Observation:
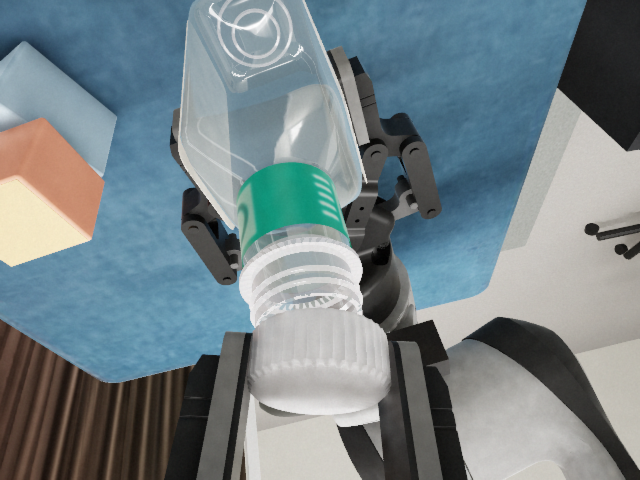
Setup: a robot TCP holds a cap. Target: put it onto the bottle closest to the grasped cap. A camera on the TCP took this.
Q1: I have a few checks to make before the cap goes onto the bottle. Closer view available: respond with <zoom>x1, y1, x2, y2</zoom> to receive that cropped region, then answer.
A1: <zoom>180, 240, 420, 480</zoom>
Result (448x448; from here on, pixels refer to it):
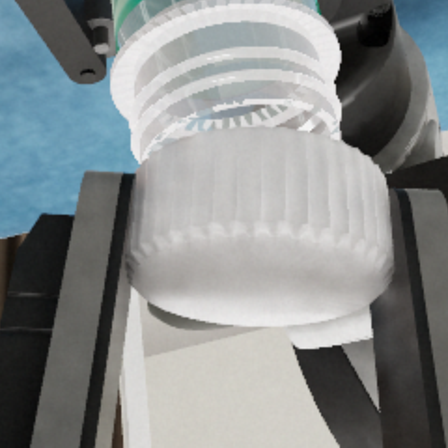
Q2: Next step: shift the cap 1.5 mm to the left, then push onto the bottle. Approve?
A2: Not yet. Tilt the cap's rear end 12° to the right, pivoting on its leading end. Then make that move, and push it straight on.
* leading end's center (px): (259, 190)
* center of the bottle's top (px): (242, 156)
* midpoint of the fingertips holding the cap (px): (259, 247)
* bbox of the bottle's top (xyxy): [141, 99, 340, 203]
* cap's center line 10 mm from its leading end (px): (258, 257)
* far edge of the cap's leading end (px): (268, 240)
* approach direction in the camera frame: [-0.19, -0.75, 0.63]
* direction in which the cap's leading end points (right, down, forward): [0.01, -0.76, 0.65]
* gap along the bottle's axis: 5.8 mm
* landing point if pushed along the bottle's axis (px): (252, 155)
